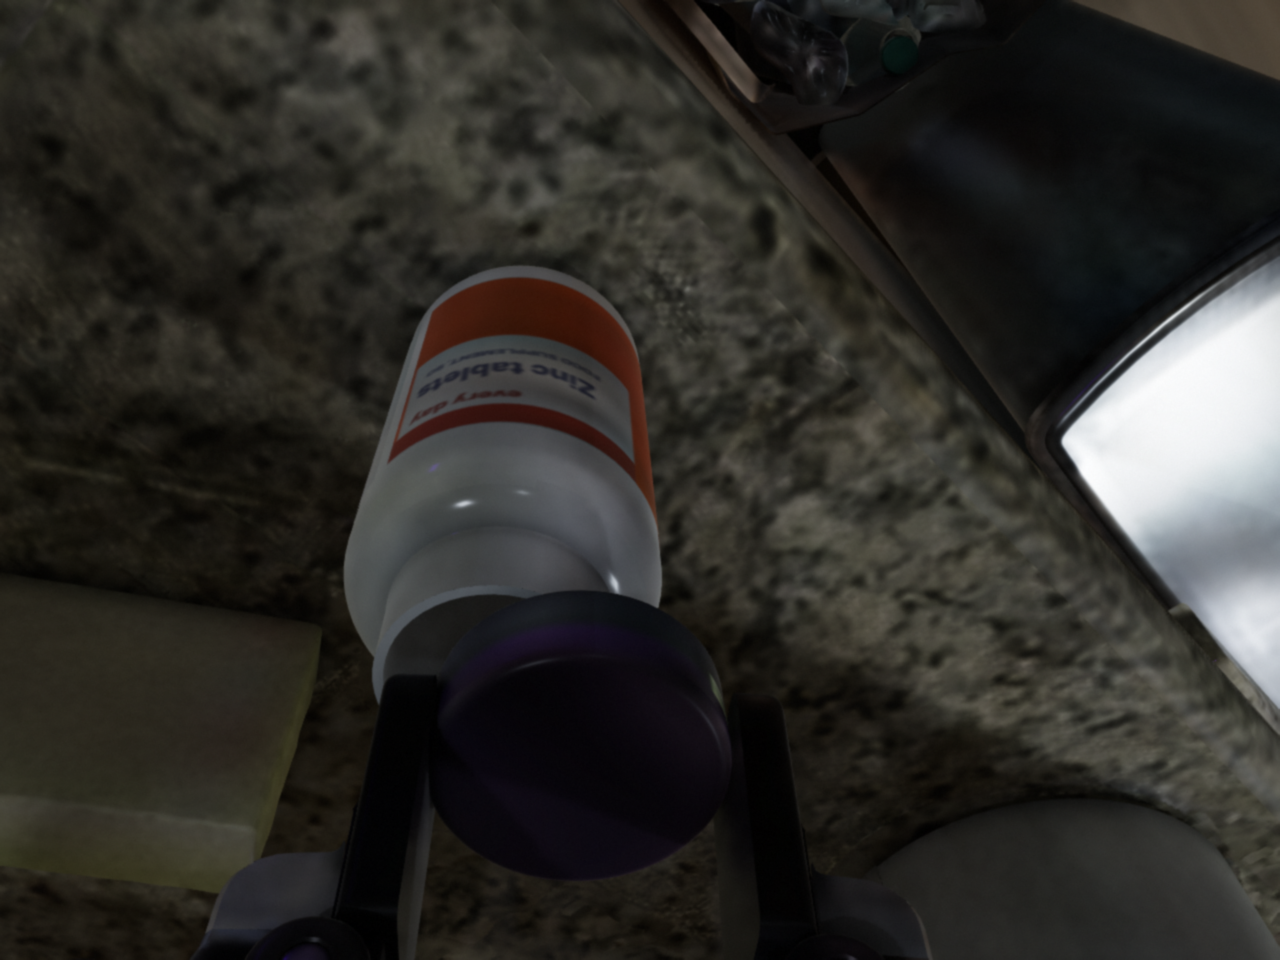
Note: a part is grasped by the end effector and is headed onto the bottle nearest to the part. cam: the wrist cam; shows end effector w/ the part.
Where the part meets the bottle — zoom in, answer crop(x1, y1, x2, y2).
crop(270, 320, 910, 960)
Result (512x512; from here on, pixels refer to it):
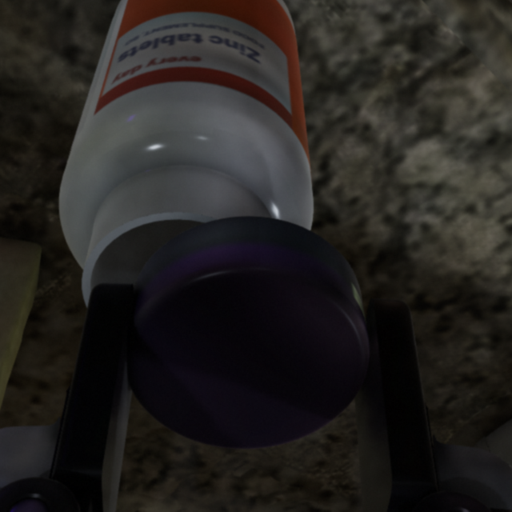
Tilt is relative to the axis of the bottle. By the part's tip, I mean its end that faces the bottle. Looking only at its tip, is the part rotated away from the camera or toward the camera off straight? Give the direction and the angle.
Away from the camera, 3°
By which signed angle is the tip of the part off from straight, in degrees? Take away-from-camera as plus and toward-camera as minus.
+3°
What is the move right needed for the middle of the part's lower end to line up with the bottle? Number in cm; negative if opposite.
-1.18
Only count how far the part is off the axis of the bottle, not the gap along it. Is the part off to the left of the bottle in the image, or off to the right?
It's off to the right.
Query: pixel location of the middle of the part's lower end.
(247, 309)
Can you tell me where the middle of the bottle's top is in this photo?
(179, 289)
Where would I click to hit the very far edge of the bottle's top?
(178, 360)
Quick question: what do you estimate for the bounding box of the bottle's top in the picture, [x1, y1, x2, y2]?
[83, 212, 277, 359]
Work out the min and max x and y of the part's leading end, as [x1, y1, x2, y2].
[131, 214, 360, 393]
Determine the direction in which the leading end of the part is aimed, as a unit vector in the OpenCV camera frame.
[-0.05, -0.48, 0.88]
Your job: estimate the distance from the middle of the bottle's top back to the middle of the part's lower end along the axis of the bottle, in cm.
0.47
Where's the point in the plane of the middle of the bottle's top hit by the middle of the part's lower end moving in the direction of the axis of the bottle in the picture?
(247, 291)
